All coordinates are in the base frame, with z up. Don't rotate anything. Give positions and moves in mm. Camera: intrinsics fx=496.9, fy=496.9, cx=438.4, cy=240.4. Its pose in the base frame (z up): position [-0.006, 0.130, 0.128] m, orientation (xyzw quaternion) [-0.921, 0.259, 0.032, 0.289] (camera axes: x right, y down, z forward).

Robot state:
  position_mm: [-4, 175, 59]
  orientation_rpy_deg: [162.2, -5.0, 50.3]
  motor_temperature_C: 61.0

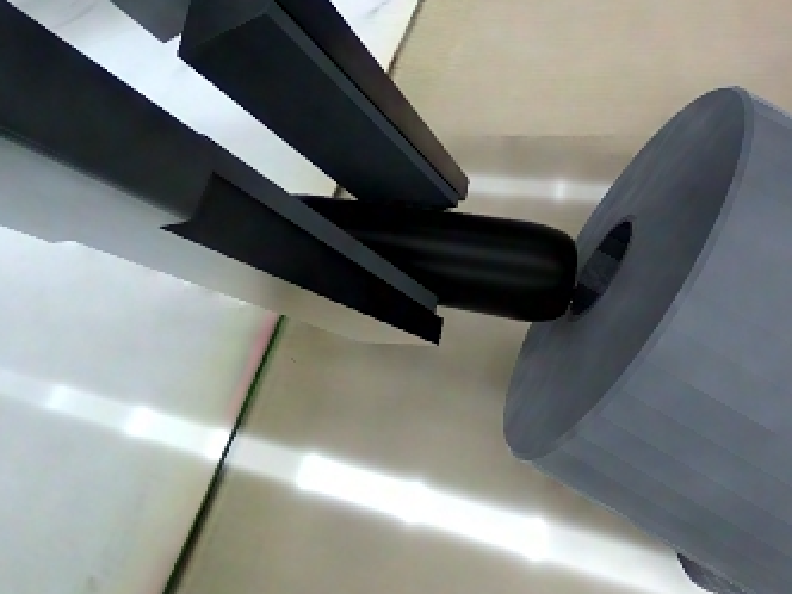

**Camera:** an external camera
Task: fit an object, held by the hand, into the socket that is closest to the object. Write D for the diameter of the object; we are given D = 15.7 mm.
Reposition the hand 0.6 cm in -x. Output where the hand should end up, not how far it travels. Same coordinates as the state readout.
[-10, 175, 59]
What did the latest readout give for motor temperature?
61.0 C
